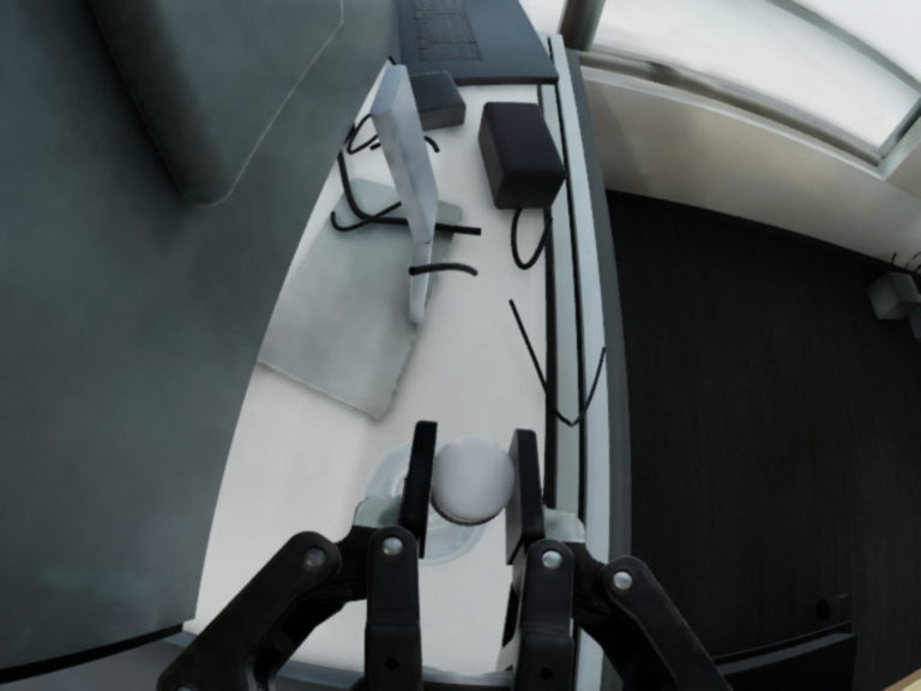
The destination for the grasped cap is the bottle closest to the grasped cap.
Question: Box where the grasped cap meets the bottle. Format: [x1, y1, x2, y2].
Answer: [380, 390, 560, 570]
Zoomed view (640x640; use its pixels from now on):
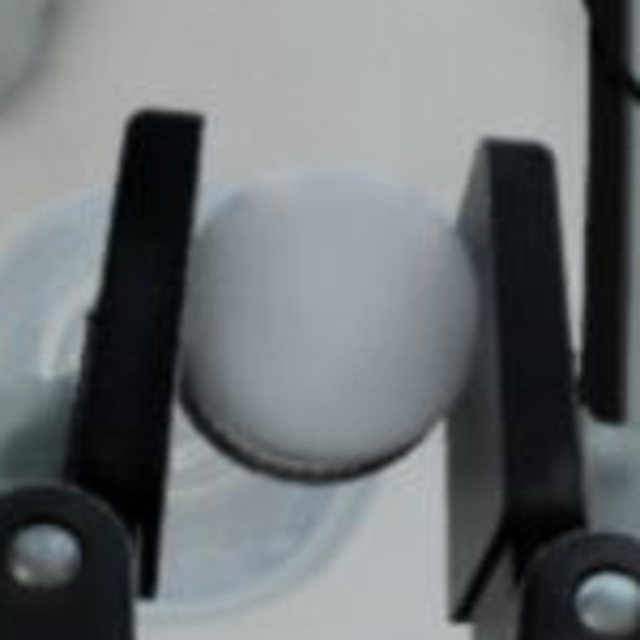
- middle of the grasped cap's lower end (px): [313, 337]
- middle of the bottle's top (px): [170, 363]
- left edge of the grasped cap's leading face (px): [162, 334]
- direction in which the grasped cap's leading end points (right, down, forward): [-0.07, 0.42, 0.90]
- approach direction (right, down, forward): [-0.07, 0.41, 0.91]
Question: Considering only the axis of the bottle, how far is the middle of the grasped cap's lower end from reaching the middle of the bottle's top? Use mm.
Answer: Unclear when looking along the axis: roughly 10 to 29 mm. A look from the side would help.
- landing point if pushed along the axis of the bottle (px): [292, 365]
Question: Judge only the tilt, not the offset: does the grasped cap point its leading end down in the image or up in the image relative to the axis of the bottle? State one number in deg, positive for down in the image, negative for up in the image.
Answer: +1
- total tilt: 1°
